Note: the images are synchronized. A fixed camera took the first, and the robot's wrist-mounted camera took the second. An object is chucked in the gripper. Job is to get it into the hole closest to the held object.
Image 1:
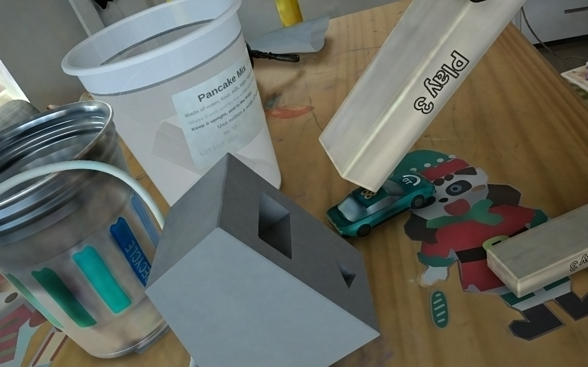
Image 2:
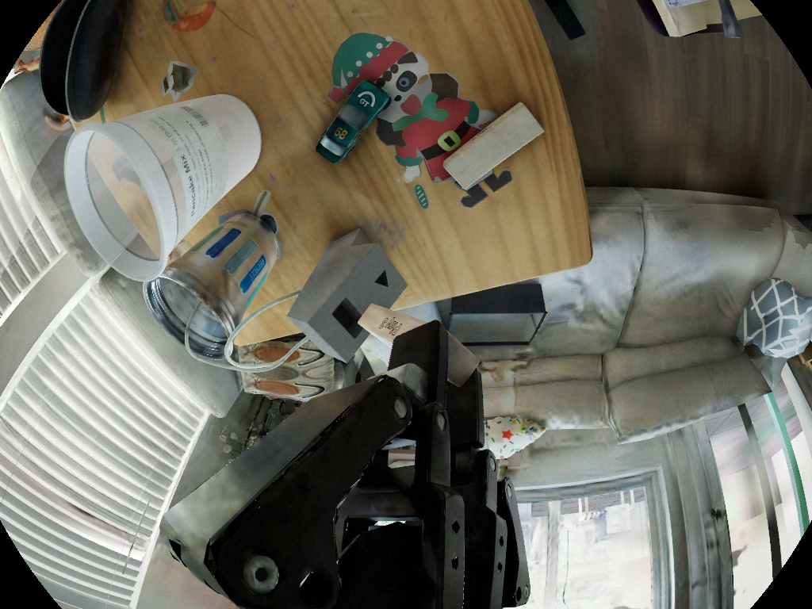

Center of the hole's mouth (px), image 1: (275, 223)
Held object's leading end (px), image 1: (345, 165)
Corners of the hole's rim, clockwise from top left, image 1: (259, 189), (289, 211), (292, 260), (258, 237)
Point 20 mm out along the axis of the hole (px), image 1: (315, 190)
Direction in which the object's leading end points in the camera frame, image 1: [-0.53, 0.77, 0.36]
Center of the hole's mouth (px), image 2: (350, 318)
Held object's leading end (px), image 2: (379, 324)
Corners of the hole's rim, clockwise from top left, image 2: (345, 296), (368, 322), (355, 339), (331, 313)
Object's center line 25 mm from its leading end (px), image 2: (397, 333)
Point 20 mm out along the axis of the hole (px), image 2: (366, 322)
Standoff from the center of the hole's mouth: 34 mm
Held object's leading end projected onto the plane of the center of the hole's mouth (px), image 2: (350, 318)
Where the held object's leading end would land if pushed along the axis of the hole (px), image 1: (274, 222)

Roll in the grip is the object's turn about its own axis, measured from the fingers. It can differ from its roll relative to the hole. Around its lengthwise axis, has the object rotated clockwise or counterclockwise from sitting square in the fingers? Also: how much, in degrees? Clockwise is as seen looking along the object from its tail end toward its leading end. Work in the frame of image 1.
7° counterclockwise

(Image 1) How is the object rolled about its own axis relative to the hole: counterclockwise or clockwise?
Counterclockwise

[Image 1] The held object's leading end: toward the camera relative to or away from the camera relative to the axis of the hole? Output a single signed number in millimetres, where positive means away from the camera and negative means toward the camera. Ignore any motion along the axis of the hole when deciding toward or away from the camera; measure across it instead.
0

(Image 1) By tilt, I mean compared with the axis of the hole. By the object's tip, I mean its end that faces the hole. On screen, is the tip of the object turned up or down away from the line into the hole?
down

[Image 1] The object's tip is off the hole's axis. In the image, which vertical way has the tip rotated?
Down

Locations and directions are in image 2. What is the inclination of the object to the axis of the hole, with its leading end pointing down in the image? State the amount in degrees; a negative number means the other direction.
-6

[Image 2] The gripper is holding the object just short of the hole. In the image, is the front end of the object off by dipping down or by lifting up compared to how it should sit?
up
